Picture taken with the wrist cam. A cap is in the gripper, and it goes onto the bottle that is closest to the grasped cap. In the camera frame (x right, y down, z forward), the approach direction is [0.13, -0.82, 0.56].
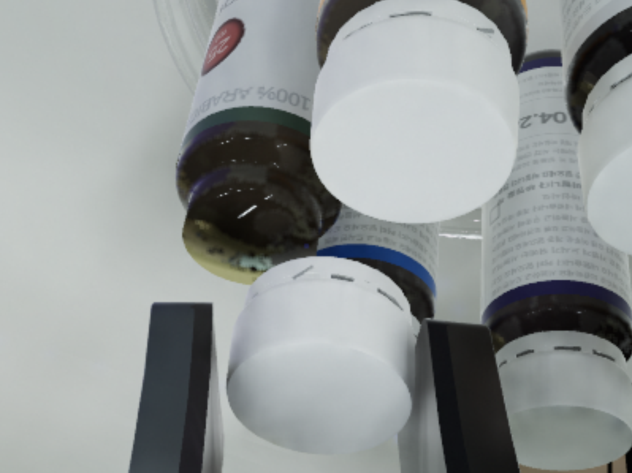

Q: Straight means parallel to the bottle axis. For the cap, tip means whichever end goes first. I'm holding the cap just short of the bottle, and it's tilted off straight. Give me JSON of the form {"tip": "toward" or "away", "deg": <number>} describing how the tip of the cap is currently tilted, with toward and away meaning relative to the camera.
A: {"tip": "away", "deg": 8}
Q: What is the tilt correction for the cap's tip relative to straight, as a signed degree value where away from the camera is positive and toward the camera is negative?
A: -8°
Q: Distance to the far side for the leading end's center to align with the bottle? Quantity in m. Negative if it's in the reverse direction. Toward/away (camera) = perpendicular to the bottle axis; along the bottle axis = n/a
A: +0.0043
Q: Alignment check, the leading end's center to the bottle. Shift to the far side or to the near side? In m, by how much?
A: far side, 0.0043 m
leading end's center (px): x=326, y=316
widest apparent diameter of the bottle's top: 136 px
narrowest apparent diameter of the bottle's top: 84 px
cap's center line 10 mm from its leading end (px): x=320, y=379
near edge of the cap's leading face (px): x=339, y=256
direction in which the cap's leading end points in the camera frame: [0.11, -0.74, 0.66]
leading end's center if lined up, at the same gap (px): x=234, y=321
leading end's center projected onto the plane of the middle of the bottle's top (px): x=336, y=237
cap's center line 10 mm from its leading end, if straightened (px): x=317, y=386
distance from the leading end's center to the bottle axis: 0.0120 m
